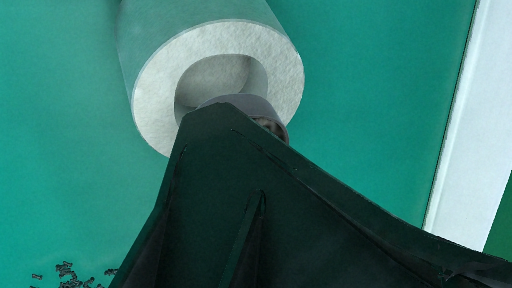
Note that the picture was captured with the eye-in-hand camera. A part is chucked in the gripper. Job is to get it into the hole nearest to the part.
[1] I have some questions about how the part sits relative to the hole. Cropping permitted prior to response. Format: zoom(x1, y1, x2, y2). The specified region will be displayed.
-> zoom(110, 0, 340, 230)
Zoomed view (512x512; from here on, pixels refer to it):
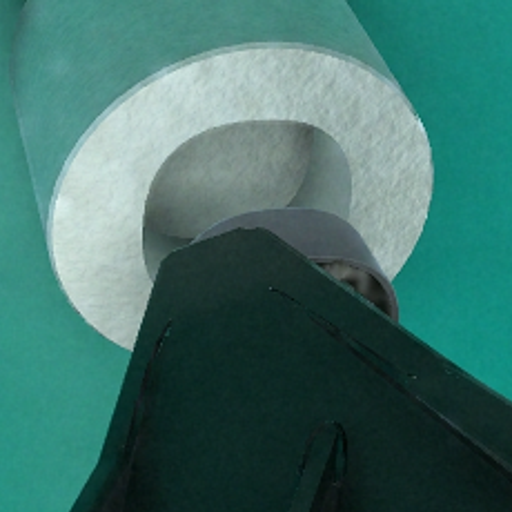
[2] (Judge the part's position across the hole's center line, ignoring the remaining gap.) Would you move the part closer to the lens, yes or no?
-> Yes
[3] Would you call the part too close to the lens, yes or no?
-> No
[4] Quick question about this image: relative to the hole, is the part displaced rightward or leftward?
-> It's displaced leftward.
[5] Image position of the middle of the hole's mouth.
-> x=248, y=221
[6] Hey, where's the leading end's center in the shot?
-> x=265, y=297
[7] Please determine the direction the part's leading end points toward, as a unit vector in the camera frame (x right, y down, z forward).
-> [-0.28, -0.65, 0.71]
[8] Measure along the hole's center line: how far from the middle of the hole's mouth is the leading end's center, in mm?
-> 11.6 mm
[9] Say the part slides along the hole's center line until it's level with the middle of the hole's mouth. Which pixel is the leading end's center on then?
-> x=240, y=236
